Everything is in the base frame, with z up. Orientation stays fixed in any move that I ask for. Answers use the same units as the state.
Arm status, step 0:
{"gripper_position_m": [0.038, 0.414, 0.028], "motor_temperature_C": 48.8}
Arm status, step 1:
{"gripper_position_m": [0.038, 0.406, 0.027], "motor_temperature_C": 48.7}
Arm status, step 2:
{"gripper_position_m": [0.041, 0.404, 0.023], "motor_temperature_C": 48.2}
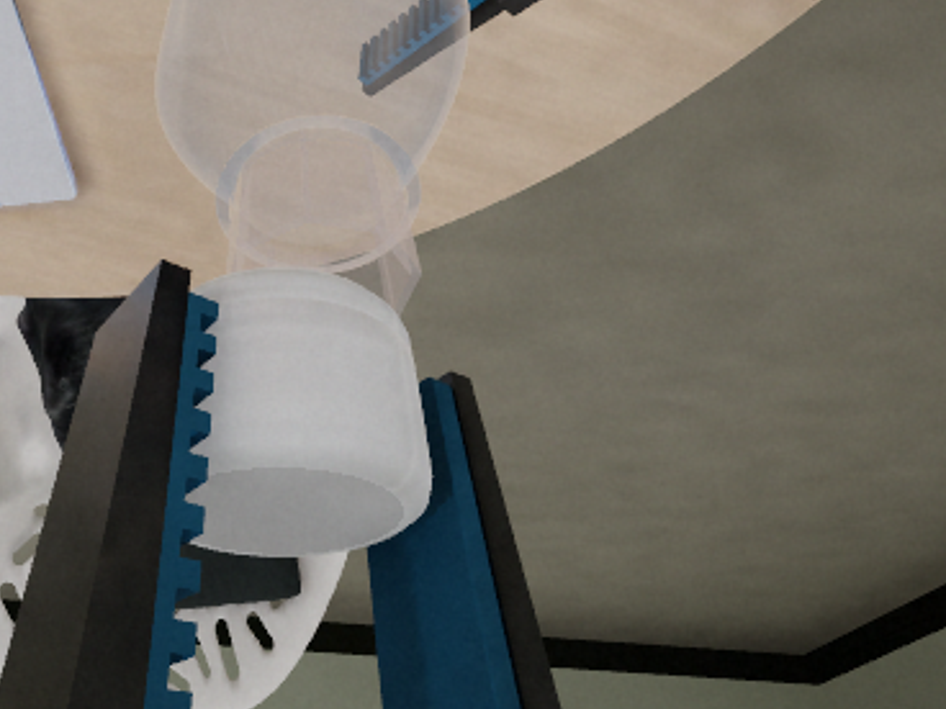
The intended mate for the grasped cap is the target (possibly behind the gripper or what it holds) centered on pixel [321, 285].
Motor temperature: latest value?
48.2 C
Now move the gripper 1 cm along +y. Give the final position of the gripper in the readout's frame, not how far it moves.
[0.041, 0.414, 0.023]
